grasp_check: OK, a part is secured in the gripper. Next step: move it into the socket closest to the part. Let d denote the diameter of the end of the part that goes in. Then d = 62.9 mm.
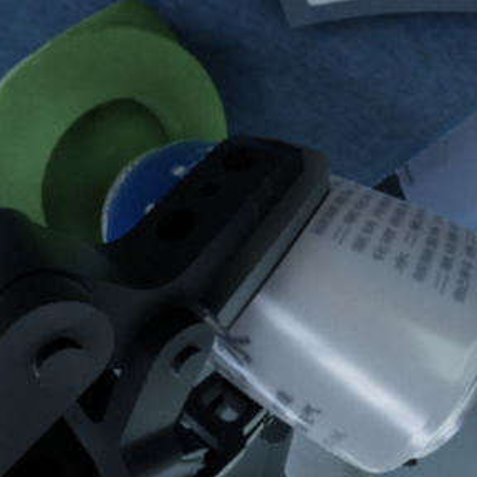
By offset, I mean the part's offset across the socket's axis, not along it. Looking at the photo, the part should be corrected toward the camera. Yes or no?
Yes
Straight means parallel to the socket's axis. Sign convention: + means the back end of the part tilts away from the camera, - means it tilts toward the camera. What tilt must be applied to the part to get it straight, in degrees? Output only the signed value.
+2
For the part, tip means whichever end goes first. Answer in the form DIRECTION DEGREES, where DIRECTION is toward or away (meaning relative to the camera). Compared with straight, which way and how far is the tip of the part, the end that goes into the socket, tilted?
away 2
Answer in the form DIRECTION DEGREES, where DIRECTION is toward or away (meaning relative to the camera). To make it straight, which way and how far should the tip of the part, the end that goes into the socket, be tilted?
toward 2
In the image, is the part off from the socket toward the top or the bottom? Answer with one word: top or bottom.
bottom
